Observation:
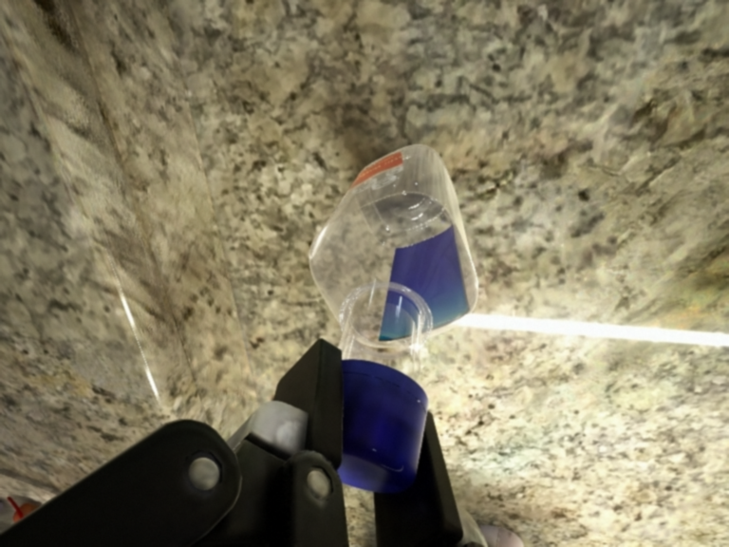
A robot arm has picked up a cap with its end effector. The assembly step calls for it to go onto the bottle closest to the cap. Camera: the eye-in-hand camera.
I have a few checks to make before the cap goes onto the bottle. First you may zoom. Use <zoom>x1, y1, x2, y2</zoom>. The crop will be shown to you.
<zoom>270, 260, 490, 480</zoom>
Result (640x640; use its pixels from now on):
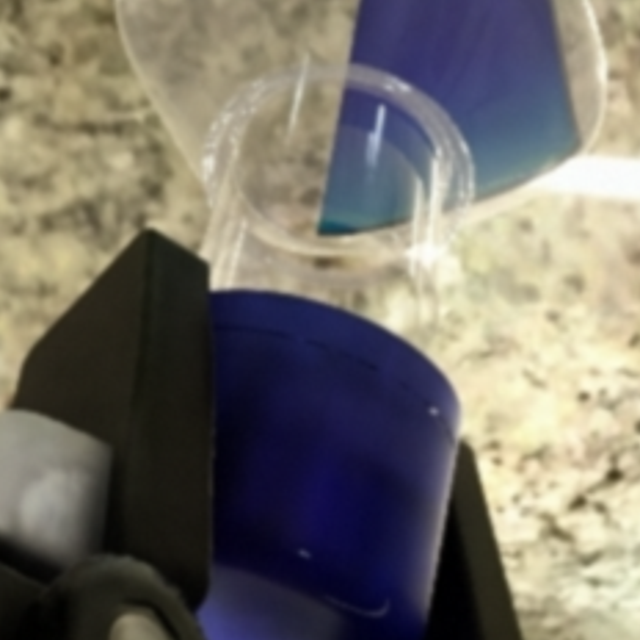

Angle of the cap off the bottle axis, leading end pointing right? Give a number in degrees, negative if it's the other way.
5

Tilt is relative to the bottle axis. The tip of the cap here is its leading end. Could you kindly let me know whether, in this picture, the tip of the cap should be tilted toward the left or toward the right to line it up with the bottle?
The tip should be tilted toward the left.

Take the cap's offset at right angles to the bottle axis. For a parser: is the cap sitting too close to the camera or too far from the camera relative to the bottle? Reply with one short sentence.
It is too far from the camera.

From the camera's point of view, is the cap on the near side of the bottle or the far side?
The far side.

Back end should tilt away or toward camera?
toward

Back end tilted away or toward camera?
away

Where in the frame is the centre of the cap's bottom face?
[302, 379]

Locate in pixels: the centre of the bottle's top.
[313, 303]

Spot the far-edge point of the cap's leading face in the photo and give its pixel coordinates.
[295, 446]

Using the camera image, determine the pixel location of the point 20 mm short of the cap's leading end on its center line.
[244, 593]

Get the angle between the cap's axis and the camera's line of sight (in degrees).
64 deg

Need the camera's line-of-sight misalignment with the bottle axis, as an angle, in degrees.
43 deg

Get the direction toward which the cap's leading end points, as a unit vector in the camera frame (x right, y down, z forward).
[0.27, -0.69, 0.68]

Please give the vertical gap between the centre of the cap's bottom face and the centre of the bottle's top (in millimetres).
7 mm

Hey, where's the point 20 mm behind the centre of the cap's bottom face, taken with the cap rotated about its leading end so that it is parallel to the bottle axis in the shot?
[271, 565]

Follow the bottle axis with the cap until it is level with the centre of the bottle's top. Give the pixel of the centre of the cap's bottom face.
[311, 331]
